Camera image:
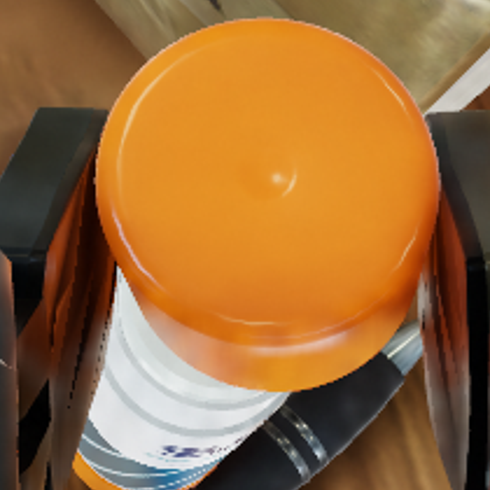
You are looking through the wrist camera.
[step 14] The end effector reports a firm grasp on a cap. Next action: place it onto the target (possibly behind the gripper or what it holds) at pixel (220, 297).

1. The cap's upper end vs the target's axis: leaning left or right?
left
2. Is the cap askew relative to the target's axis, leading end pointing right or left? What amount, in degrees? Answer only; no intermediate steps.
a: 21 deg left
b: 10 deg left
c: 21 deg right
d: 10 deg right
d
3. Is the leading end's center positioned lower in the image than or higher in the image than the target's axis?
lower
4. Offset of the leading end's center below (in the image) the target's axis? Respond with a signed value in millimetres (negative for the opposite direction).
2
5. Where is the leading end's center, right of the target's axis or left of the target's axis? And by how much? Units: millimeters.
0 mm
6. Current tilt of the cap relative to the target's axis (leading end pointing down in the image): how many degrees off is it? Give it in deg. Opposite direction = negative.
-1
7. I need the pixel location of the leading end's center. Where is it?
(272, 243)
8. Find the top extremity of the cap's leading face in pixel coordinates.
(270, 101)
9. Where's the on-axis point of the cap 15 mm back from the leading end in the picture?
(273, 204)
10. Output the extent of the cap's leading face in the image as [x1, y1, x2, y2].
[124, 105, 421, 392]
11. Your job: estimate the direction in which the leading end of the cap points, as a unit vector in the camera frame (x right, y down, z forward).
[0.03, 0.37, 0.93]
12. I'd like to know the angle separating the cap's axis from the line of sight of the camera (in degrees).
13
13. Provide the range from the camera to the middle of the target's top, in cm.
18.3 cm
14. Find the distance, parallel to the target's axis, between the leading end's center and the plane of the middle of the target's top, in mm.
Hard to tell when looking along the axis: about 25 to 44 mm. A look from the side would settle it.
